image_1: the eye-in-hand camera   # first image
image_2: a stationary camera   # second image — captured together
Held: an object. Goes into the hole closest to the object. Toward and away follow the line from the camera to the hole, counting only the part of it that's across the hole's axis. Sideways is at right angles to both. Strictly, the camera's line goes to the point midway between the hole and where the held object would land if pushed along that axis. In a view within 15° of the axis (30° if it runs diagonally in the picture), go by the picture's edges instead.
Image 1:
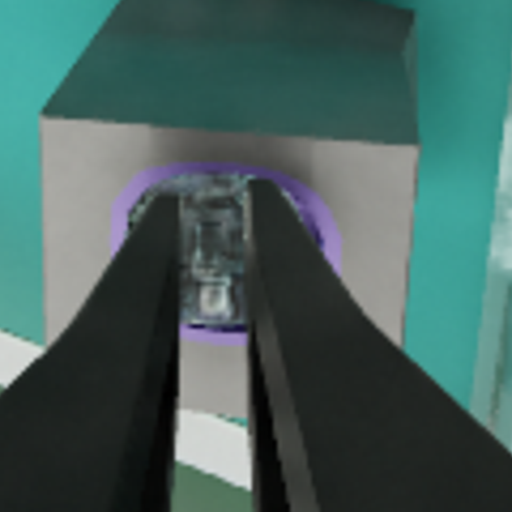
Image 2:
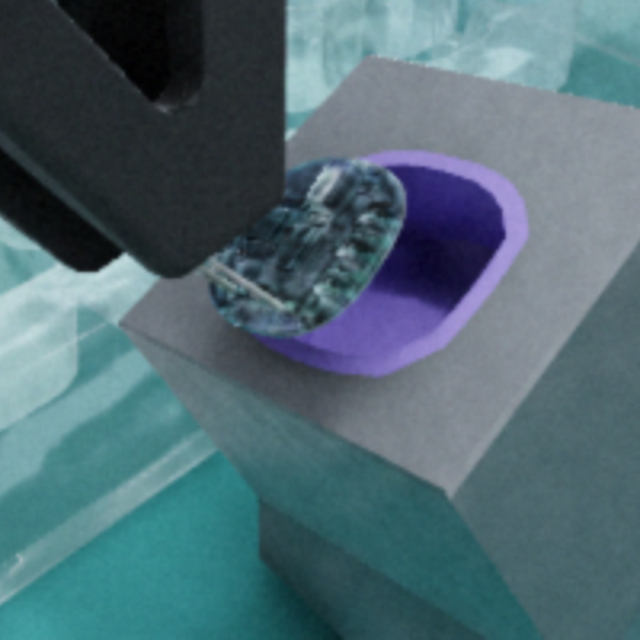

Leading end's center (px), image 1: [213, 248]
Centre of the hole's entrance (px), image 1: [221, 256]
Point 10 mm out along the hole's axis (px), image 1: [213, 298]
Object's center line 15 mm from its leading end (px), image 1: [213, 302]
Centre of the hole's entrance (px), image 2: [377, 252]
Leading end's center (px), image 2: [307, 245]
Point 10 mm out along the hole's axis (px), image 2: [336, 188]
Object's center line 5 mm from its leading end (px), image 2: [277, 215]
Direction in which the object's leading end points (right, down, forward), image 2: [0.58, 0.65, 0.49]
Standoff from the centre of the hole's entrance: 8.1 mm
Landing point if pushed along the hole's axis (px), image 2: [342, 297]
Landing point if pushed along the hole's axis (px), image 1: [220, 216]

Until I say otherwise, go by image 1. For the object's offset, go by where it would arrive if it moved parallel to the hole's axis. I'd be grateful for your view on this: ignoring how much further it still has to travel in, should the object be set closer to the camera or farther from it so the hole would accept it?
farther

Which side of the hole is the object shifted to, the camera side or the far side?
The camera side, 6.2 mm.

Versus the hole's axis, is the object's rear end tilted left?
No

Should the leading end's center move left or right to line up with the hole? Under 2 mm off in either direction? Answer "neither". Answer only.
neither

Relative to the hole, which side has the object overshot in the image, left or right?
Left

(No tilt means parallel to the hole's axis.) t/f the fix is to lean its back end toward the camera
false

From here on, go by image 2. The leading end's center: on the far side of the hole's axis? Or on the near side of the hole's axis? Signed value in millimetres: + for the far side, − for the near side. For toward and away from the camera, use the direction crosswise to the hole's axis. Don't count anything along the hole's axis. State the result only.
-3.0

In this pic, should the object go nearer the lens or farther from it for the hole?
Farther
